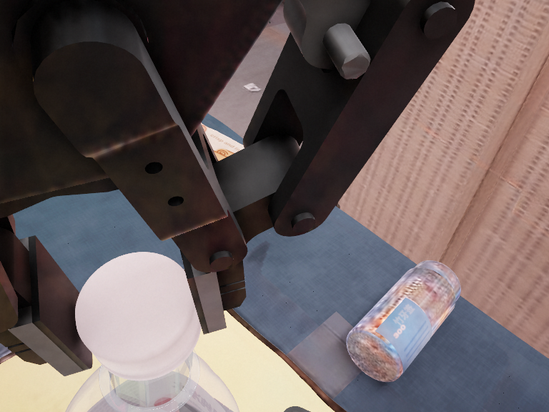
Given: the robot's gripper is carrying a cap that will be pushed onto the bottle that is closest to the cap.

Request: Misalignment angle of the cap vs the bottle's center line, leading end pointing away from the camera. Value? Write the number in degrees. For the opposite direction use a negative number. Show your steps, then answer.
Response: Leading end at x=147, y=325
10 mm back along its center line: x=139, y=312
If it were straight, that would be at x=146, y=304
The difference has a component of 6.2 px nearer to the camera
At about 2.92 px/mm, that's 6.2 / 2.92 = 2.1 mm
Its top leans asin(2.1 / 10) = 12° that way, so its leading end points further from the camera
Answer: 12
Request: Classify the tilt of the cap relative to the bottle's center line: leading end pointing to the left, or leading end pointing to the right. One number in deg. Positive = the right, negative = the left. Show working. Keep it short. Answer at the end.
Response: Leading end at x=147, y=325
10 mm back along its center line: x=139, y=312
If it were straight, that would be at x=146, y=304
The difference has a component of 7.0 px to the left
At about 3.71 px/mm, that's 7.0 / 3.71 = 1.9 mm
Its top leans asin(1.9 / 10) = 11° that way, so its leading end points to the right
Answer: 11
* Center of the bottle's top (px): x=149, y=344
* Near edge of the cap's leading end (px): x=151, y=379
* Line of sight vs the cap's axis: 25 degrees
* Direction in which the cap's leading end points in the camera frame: [0.00, 0.56, 0.83]
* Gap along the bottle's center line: 9.8 mm
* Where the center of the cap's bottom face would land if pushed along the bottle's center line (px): x=147, y=344
